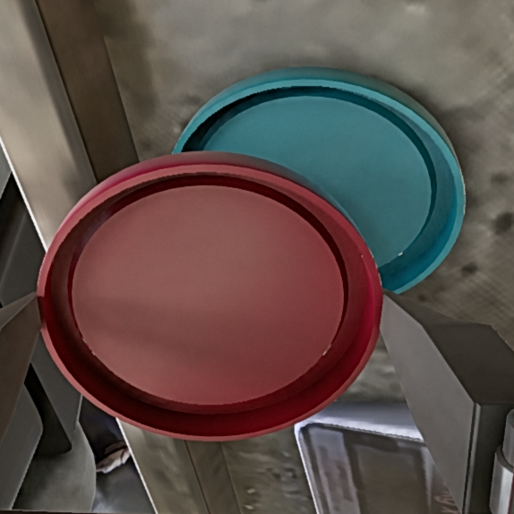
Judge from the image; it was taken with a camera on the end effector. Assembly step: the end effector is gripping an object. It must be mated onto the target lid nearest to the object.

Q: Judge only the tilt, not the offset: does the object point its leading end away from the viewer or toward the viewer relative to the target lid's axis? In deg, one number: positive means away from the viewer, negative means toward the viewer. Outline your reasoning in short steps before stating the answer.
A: If it were straight, the object would be seen about 47° from end-on
It's seen about 36° from end-on
Its rear end leans 47 - 36 = 11° toward the viewer, so its leading end points away from the viewer
Final answer: 11
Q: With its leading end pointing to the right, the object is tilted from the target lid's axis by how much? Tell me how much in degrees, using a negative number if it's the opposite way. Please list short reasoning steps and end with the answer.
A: Leading end at [204, 297]
10 mm back along its center line: [204, 322]
If it were straight, that would be at [196, 327]
The difference has a component of 7.7 px to the right
At about 4.26 px/mm, that's 7.7 / 4.26 = 1.8 mm
Its rear end leans asin(1.8 / 10) = 10° that way, so its leading end points to the left
Final answer: -10
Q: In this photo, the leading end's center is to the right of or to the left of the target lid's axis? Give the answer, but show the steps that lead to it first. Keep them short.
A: Leading end at [204, 297], target lid at [304, 208]
Gap along the axis ≈ 38.9 mm
Pushed straight on, it lands at [230, 203]
Its miss has a component of 73.4 px to the left
Scale that way ≈ 3.55 px/mm
Offset = 73.4 / 3.55 = 20.7 mm
Final answer: Left
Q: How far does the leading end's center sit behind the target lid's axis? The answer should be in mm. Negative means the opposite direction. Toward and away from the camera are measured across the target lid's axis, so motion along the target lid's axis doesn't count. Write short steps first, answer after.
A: Leading end at [204, 297], target lid at [304, 208]
Gap along the axis ≈ 38.9 mm
Pushed straight on, it lands at [230, 203]
Its miss has a component of 9.0 px away from the viewer
Scale that way ≈ 2.73 px/mm
Offset = 9.0 / 2.73 = 3.3 mm
Final answer: 3.3
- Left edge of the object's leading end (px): [45, 277]
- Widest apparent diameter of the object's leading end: 328 px
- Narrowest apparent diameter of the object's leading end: 265 px
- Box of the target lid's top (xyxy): [165, 77, 466, 310]
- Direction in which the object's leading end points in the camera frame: [0.10, -0.48, 0.87]
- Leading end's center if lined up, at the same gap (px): [290, 307]
